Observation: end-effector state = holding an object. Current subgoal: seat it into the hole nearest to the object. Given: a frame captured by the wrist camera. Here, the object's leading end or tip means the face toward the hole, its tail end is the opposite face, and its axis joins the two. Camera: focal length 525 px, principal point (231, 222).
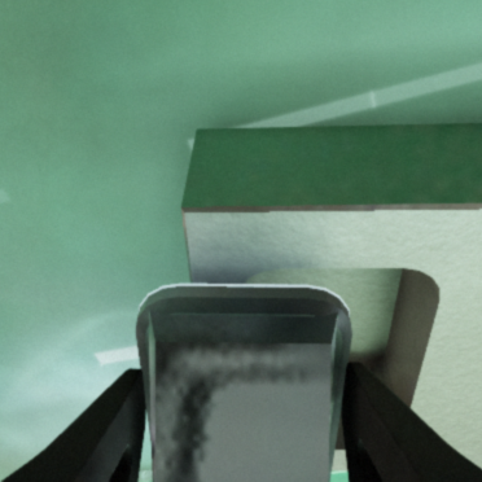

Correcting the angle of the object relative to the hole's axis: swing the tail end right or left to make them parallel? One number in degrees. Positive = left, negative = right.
1
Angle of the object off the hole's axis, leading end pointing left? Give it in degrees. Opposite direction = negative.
1
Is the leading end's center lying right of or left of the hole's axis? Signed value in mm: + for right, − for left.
-21.3
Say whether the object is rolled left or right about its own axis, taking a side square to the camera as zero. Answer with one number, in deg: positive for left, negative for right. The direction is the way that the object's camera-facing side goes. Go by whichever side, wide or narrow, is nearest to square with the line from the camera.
0
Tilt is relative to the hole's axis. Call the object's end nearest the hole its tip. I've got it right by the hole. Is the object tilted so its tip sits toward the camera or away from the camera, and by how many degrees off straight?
Tip away from the camera, 5°
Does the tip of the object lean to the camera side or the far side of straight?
It leans to the far side, by 5°.
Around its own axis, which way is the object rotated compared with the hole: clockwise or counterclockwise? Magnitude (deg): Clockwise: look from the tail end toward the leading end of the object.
2° clockwise
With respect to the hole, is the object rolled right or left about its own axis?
Right
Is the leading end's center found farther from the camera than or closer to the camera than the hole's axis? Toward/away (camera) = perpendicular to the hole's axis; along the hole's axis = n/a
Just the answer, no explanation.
Closer
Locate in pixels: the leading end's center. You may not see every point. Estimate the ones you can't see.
(243, 398)
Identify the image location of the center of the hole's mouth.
(329, 373)
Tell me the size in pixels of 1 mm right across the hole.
4.0
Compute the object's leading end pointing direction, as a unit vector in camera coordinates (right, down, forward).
[0.03, -0.52, 0.85]
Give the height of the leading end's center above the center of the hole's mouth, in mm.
9.6
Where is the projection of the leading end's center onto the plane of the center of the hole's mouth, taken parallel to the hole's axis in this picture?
(243, 365)
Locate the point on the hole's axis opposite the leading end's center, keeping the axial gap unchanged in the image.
(333, 406)
